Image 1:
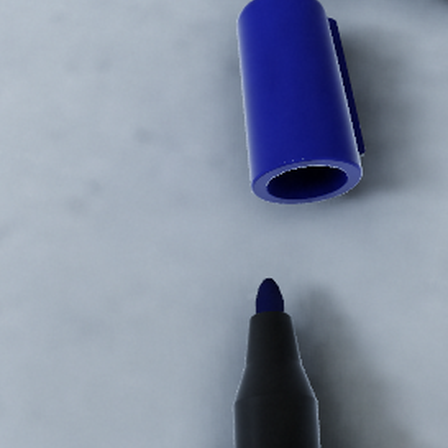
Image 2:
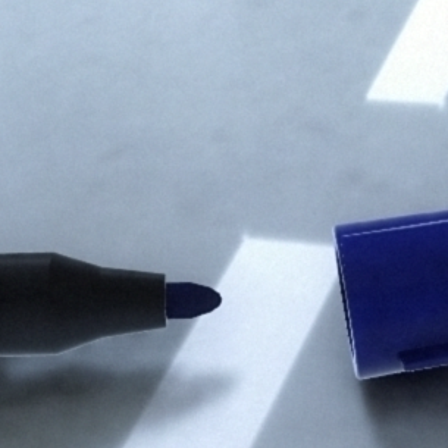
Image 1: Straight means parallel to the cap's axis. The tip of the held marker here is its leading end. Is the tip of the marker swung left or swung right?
It's swung right.
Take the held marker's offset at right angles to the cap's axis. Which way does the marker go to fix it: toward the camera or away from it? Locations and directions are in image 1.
Toward the camera, 2.3 mm.
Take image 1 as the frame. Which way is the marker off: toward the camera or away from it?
Away from the camera, 2.3 mm.
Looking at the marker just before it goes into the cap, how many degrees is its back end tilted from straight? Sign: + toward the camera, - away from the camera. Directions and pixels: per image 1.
+7.3°
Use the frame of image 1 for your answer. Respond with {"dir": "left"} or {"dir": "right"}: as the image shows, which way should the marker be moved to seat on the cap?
{"dir": "right"}
